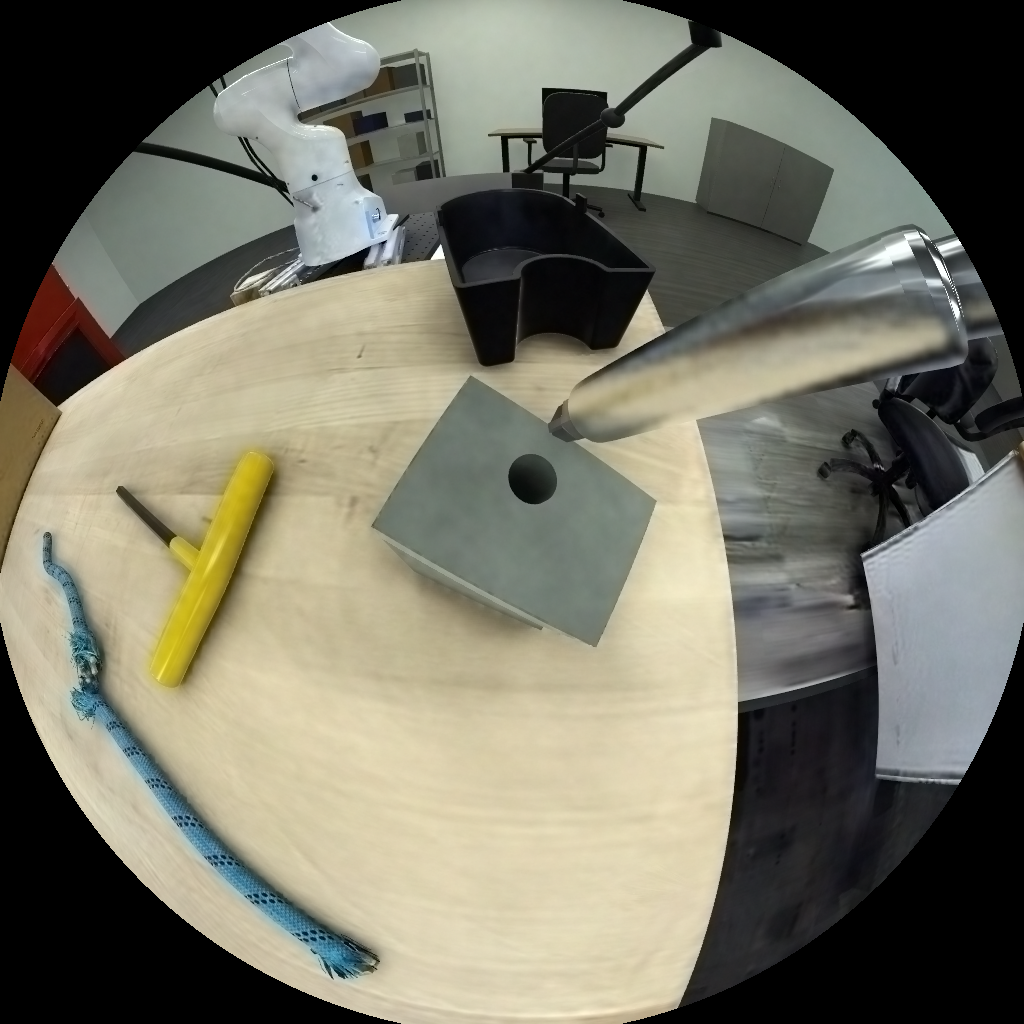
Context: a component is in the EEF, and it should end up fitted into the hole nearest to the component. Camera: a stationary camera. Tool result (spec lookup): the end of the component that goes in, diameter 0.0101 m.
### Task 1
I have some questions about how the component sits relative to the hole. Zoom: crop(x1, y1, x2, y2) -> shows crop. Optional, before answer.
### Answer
crop(370, 260, 640, 530)
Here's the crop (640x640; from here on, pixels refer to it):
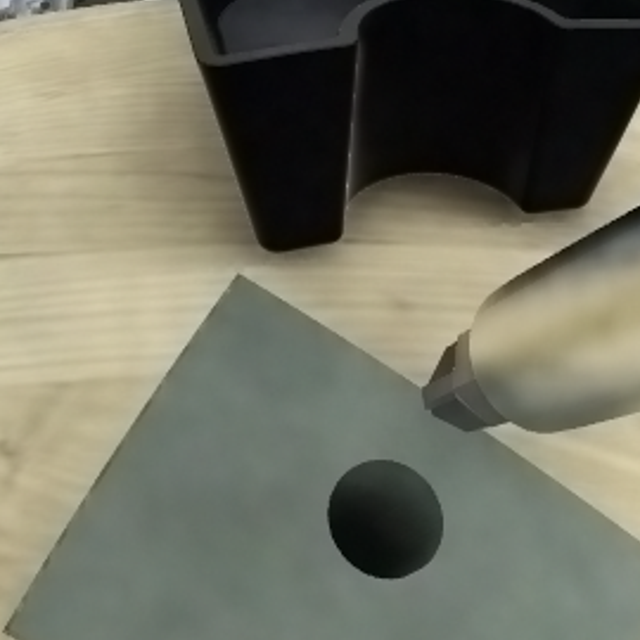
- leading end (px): (435,400)
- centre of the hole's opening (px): (387,518)
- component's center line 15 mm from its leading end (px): (542,355)
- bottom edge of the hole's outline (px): (387,579)
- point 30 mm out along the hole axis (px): (544,416)
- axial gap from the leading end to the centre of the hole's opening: 19.0 mm
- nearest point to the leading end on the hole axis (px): (472,463)
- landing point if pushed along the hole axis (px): (357,468)
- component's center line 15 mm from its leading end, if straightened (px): (530,319)
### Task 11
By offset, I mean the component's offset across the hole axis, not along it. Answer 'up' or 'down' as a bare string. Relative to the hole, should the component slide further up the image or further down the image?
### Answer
down
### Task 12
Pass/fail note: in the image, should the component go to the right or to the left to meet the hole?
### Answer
To the right
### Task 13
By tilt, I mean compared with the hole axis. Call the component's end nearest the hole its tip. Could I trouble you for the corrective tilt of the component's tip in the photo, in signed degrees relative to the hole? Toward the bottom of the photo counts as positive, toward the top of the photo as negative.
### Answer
+9°
